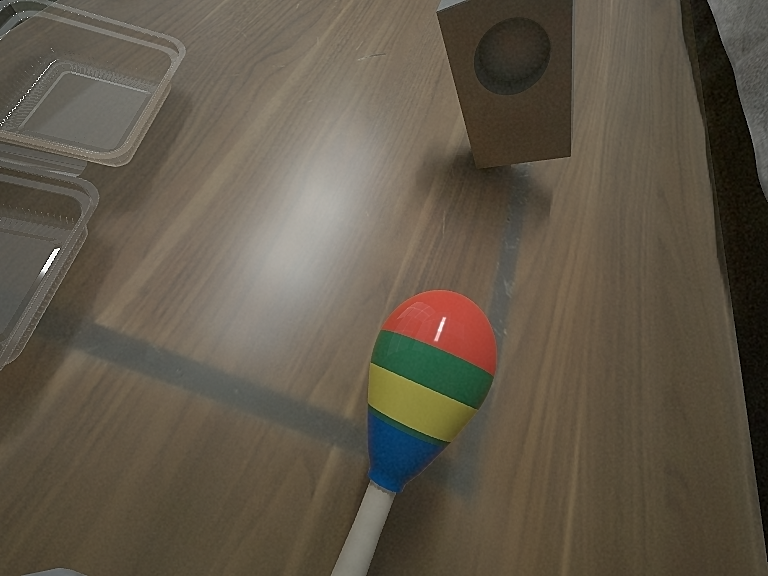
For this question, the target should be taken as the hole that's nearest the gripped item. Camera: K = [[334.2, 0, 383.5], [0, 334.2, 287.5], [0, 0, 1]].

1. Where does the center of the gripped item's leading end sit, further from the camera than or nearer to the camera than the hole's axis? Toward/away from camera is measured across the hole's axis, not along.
Further
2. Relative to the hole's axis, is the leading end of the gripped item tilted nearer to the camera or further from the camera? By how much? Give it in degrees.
12° nearer
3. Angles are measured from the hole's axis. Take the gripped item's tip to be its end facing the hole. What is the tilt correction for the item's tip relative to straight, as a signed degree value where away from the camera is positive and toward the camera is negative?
+12°
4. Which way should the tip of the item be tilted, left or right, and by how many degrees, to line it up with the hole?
Left, 7 degrees
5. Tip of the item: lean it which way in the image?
Left
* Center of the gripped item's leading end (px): (457, 295)
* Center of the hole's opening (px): (510, 59)
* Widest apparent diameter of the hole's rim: 83 px
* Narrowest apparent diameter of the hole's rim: 71 px
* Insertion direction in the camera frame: [0.30, -0.85, 0.43]
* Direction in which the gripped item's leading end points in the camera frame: [0.40, -0.89, 0.21]
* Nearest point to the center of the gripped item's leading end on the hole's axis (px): (453, 289)
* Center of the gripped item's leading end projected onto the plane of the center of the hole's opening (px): (512, 66)
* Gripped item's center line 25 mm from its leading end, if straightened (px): (446, 340)
